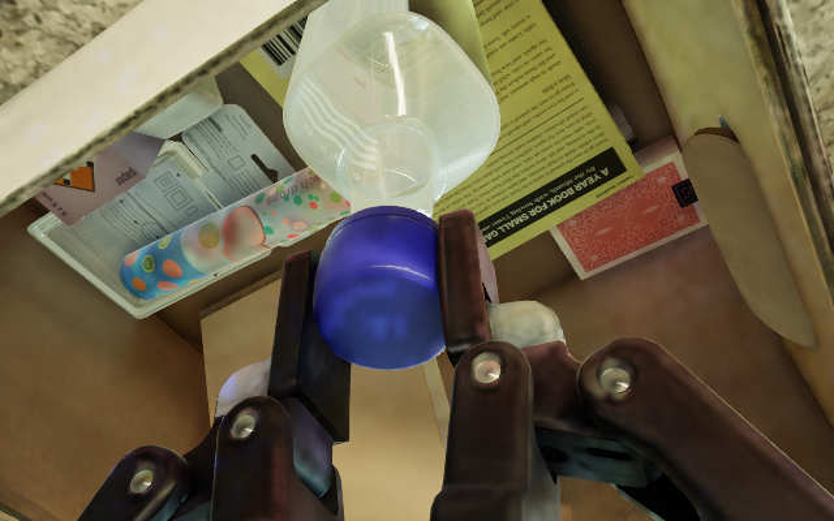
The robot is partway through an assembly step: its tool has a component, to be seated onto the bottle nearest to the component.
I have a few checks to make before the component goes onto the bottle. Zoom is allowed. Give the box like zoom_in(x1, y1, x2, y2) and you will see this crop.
zoom_in(150, 20, 520, 390)
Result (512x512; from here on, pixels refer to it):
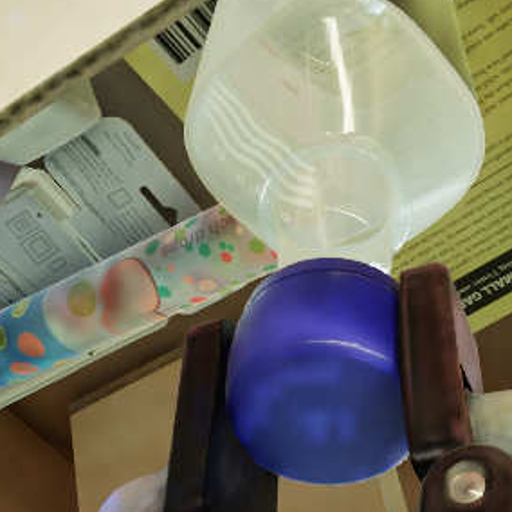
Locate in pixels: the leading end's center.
[331, 328]
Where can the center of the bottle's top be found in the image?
[334, 265]
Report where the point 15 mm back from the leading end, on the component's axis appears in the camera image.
[328, 391]
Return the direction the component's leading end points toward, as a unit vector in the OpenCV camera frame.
[0.00, -0.63, 0.78]
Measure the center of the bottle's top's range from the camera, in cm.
18.5 cm
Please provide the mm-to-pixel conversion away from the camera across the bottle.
4.1
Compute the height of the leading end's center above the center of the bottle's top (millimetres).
36
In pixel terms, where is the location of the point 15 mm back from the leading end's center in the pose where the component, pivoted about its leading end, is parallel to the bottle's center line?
[330, 392]
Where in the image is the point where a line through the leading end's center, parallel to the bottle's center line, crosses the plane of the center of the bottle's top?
[333, 206]
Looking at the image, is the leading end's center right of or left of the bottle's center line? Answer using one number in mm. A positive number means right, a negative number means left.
0
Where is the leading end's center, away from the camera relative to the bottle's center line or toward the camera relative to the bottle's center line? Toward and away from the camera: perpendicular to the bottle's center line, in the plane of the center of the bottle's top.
Toward
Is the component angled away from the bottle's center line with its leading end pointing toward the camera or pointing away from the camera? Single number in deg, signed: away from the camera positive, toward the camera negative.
1
